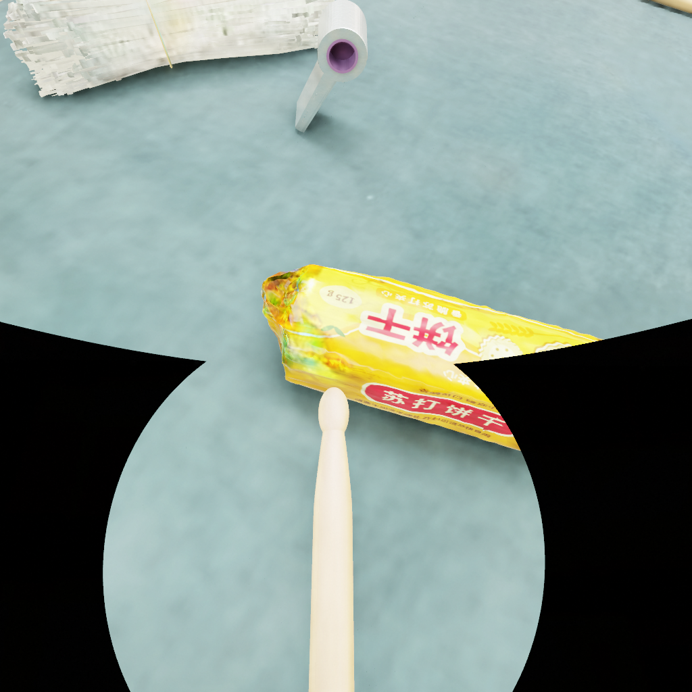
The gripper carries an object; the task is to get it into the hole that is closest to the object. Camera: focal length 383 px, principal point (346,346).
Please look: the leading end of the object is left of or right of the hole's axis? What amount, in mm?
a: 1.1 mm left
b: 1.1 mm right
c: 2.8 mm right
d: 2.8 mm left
d

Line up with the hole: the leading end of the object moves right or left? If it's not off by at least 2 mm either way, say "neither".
right

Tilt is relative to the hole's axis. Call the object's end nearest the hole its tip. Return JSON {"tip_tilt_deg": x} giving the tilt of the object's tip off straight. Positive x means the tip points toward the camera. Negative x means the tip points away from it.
{"tip_tilt_deg": -2}

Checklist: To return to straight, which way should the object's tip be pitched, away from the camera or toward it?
The tip should be pitched 2° toward the camera.

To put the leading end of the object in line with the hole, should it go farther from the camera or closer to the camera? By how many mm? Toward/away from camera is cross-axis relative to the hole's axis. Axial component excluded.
farther, 0.6 mm
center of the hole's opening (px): (342,56)
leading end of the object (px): (333,387)
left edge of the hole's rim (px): (328,56)
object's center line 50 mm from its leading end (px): (332,509)
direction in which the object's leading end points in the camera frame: [-0.01, -0.91, 0.41]
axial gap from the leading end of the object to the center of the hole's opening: 236.6 mm
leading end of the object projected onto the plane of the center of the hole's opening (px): (338,55)
